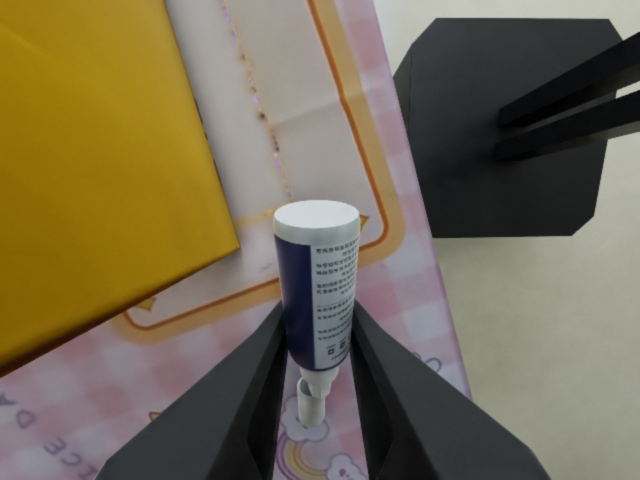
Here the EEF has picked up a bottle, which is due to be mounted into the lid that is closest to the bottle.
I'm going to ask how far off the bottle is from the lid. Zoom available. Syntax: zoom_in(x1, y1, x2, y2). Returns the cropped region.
zoom_in(240, 300, 380, 440)
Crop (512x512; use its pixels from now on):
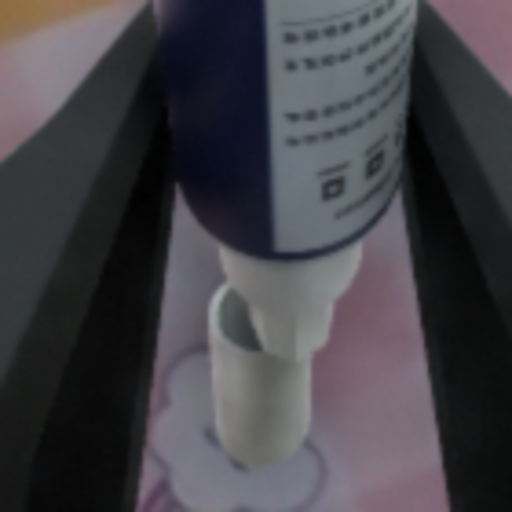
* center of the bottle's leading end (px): (292, 314)
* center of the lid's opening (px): (260, 311)
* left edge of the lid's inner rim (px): (216, 312)
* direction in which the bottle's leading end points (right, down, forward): [0.01, 0.89, 0.46]
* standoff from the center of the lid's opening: 5.0 mm
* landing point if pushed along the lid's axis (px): (292, 340)
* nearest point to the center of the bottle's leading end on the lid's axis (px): (260, 285)

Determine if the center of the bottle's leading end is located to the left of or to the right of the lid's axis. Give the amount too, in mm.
right, 5.4 mm

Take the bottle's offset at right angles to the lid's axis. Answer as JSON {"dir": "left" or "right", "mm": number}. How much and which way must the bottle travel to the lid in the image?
{"dir": "left", "mm": 5.4}

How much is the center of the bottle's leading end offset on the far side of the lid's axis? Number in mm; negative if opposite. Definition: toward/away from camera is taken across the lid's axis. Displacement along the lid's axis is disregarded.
-6.0

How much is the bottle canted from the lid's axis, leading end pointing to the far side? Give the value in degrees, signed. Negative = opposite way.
+19

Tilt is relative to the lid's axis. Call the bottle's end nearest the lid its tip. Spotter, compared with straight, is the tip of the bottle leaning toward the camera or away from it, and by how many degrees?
Away from the camera, 19°
